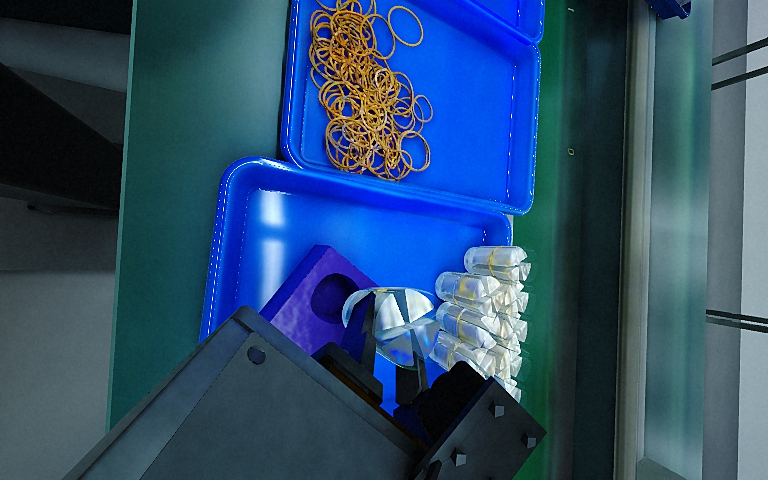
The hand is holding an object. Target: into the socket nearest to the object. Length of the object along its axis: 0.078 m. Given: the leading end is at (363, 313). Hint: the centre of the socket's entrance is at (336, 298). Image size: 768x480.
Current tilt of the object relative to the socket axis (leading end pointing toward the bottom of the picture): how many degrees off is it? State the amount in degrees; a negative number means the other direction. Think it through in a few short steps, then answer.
Leading end at (363, 313)
50 mm back along its center line: (393, 321)
If it were straight, that would be at (394, 332)
The difference has a component of 10.9 px toward the top of the picture
At about 1.59 px/mm, that's 10.9 / 1.59 = 6.9 mm
Its rear end leans asin(6.9 / 50) = 8° that way, so its leading end points toward the bottom of the picture
Answer: +8

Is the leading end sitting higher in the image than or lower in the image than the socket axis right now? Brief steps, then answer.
Leading end at (363, 313), socket at (336, 298)
Gap along the axis ≈ 18.7 mm
Pushed straight in, it lands at (355, 307)
Its miss has a component of 11.1 px toward the bottom of the picture
Scale that way ≈ 1.19 px/mm
Offset = 11.1 / 1.19 = 9.3 mm
Answer: Lower

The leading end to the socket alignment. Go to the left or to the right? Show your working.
Leading end at (363, 313), socket at (336, 298)
Gap along the axis ≈ 18.7 mm
Pushed straight in, it lands at (355, 307)
Its miss has a component of 18.7 px to the right
Scale that way ≈ 1.14 px/mm
Offset = 18.7 / 1.14 = 16.4 mm
Answer: Left

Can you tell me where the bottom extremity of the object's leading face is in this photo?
(364, 336)

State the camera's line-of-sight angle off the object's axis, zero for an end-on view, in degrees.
23

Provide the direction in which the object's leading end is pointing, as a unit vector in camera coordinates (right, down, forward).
[-0.44, 0.13, 0.89]

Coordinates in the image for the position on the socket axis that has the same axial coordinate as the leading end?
(343, 303)

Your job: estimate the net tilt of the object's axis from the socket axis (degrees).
8
